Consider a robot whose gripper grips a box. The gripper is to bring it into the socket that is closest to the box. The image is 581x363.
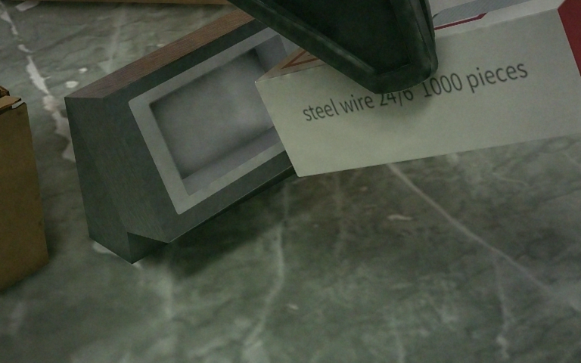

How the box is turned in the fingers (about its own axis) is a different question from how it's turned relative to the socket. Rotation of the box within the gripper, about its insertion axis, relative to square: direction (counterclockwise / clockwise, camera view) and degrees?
counterclockwise, 5°
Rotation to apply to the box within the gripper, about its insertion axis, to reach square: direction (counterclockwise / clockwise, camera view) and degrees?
clockwise, 5°
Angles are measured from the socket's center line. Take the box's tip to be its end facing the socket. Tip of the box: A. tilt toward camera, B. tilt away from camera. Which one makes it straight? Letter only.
B
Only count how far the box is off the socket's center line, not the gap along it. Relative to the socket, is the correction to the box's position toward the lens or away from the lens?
Toward the lens
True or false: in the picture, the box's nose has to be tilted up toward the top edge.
True
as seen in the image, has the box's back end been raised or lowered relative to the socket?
it's been raised.
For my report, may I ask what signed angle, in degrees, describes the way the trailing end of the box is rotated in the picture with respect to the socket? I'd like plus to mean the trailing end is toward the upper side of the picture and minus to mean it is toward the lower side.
+11°
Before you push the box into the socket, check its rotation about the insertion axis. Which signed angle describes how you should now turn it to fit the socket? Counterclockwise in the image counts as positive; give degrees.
-2°
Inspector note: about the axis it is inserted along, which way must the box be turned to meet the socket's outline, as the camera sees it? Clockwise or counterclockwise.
clockwise
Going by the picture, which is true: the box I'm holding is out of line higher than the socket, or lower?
higher
